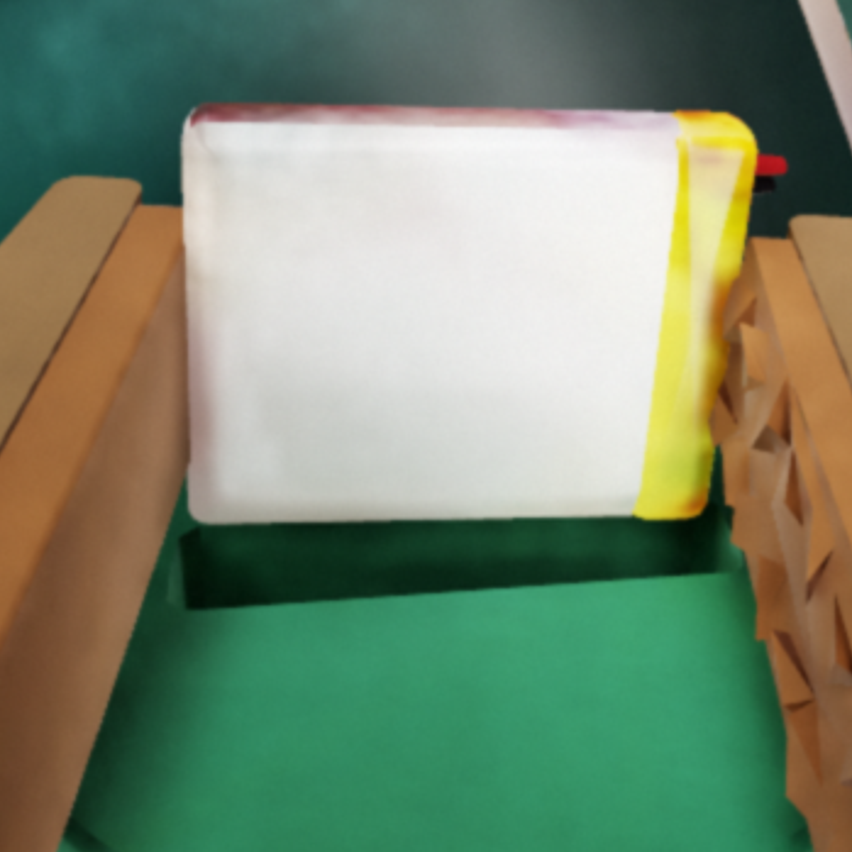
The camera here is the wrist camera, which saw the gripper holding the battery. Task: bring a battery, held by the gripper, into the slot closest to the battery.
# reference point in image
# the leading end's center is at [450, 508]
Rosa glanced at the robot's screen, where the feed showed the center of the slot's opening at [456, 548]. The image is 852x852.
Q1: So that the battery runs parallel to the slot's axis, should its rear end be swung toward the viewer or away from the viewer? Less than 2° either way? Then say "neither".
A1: neither
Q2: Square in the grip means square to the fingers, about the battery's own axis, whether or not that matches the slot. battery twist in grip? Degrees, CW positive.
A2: -8°
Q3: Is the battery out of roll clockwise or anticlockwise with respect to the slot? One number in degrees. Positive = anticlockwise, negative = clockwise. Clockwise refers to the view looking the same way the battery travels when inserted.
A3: 1
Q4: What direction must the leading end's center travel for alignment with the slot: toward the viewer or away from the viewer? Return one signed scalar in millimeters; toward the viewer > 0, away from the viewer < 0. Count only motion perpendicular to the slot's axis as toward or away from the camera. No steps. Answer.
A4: 0
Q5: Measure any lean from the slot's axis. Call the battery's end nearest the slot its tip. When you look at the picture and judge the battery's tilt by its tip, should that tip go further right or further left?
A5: The tip should go further right.
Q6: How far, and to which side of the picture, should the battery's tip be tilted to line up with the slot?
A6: 4° to the right
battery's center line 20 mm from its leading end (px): [470, 148]
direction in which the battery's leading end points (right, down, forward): [-0.06, 0.96, 0.27]
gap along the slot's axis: 2 mm
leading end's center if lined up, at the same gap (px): [455, 507]
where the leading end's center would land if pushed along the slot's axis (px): [451, 549]
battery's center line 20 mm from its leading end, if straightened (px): [444, 149]
